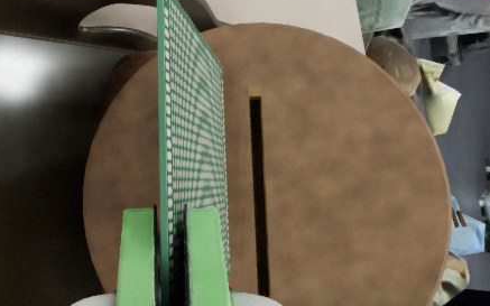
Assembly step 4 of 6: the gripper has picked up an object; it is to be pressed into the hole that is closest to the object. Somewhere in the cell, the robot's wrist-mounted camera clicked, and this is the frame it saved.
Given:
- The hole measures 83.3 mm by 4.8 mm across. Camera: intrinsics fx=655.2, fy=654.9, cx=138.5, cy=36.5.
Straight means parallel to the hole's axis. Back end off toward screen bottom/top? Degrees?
Toward screen top, 2°
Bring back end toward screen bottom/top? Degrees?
Toward screen bottom, 2°
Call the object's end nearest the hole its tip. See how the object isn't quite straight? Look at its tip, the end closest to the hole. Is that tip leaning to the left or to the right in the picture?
Right
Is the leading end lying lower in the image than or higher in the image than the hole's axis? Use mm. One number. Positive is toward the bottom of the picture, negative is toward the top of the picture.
-13.3
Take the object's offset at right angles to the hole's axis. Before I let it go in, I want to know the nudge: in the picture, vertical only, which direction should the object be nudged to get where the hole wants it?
Down
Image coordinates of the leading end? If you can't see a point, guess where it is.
(224, 166)
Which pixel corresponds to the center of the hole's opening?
(260, 200)
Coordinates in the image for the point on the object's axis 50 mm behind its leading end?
(206, 163)
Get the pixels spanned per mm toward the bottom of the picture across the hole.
2.6
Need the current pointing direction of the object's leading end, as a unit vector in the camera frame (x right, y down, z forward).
[0.23, 0.21, 0.95]
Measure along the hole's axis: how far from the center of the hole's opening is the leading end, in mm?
Hard to tell from nearly end-on: probably 4 to 32 mm. A side view would settle it.
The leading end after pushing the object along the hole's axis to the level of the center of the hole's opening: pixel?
(224, 166)
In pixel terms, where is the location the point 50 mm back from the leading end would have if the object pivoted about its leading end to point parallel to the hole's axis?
(221, 169)
